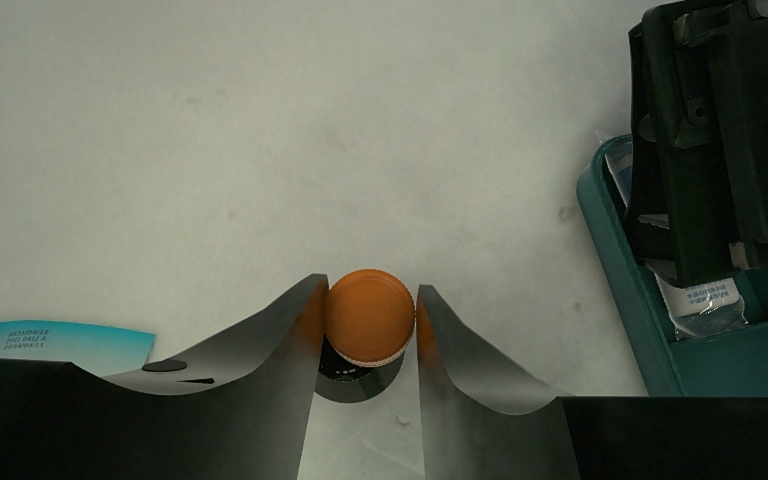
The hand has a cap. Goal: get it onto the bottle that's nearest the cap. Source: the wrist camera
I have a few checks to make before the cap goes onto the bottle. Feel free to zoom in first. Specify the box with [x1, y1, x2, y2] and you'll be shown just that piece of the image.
[240, 170, 470, 400]
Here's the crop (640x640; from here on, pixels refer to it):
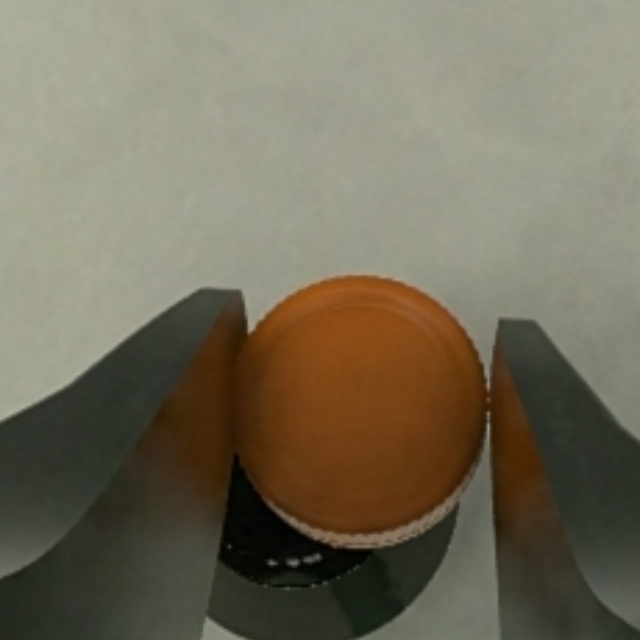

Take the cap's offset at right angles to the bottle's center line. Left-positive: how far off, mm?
-10 mm

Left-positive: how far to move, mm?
10 mm

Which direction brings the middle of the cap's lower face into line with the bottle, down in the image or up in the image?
down

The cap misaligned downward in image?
No

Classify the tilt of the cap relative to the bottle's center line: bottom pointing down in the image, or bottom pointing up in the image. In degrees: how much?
0°

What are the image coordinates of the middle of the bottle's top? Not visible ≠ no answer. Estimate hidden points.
[283, 458]

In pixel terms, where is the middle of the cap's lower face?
[362, 421]

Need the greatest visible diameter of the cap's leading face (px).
247 px

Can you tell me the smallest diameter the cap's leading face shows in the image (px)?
243 px

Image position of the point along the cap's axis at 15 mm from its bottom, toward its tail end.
[358, 401]

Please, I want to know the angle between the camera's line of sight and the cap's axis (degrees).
8°

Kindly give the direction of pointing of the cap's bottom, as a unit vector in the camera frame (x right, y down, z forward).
[0.01, 0.30, 0.95]

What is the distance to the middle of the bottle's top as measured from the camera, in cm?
16.4 cm

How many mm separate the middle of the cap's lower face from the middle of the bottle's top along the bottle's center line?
Unclear from nearly end-on: about 0 to 13 mm. A look from the side would help.

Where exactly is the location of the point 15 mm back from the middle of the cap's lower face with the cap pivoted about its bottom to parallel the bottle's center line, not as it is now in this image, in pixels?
[358, 402]

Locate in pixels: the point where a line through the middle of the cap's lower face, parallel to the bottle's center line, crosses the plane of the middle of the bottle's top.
[363, 424]
